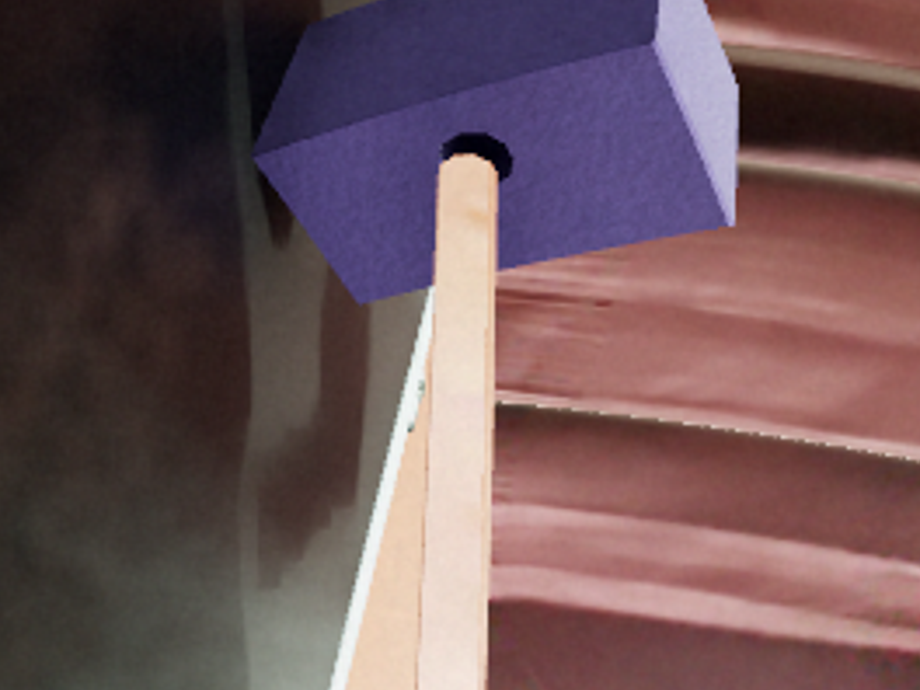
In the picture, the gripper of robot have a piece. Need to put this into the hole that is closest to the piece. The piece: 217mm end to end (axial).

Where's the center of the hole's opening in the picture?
(475, 160)
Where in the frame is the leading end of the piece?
(467, 173)
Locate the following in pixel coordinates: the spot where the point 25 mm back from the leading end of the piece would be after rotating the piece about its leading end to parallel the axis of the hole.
(427, 333)
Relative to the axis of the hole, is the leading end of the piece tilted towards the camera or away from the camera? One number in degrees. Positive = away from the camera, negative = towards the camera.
-6.6
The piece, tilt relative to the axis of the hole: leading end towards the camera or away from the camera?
towards
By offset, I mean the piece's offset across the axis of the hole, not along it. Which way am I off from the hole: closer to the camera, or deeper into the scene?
Closer to the camera.
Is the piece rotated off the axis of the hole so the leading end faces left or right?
left
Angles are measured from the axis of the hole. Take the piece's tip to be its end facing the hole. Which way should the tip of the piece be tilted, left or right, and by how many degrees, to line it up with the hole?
Right, 9.9 degrees
